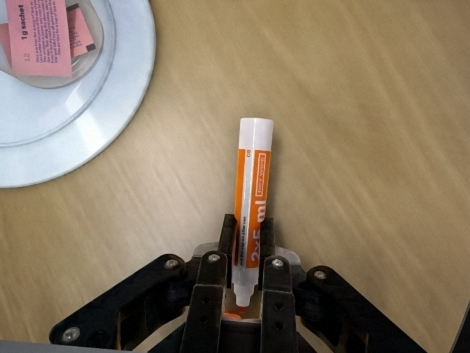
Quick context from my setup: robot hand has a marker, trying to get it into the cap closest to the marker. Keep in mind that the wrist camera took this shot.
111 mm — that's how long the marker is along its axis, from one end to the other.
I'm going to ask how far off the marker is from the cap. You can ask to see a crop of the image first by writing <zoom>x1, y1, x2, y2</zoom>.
<zoom>200, 240, 300, 340</zoom>
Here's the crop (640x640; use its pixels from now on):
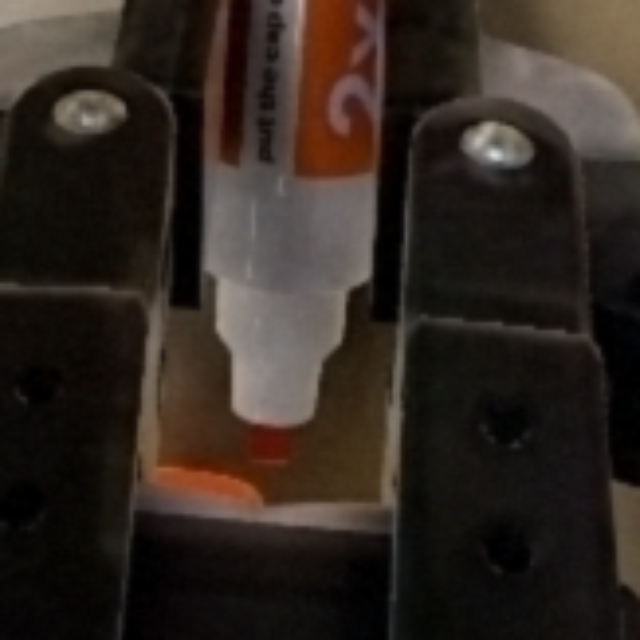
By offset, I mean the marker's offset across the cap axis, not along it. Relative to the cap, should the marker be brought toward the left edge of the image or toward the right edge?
It should be brought toward the left edge.
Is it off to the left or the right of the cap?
right
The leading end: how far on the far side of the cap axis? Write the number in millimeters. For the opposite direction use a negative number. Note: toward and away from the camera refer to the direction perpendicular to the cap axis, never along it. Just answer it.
2.1
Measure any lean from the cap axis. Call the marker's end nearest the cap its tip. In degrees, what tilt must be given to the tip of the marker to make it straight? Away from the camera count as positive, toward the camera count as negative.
-12°
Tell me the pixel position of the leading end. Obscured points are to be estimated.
(268, 470)
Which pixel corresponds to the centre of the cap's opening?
(177, 487)
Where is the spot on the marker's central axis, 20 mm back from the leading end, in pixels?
(285, 250)
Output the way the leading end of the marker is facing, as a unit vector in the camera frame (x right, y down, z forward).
[-0.08, 1.00, 0.05]
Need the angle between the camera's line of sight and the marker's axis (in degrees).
66
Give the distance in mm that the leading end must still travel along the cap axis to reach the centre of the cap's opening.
1.7 mm
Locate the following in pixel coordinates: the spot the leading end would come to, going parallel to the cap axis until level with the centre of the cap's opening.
(266, 489)
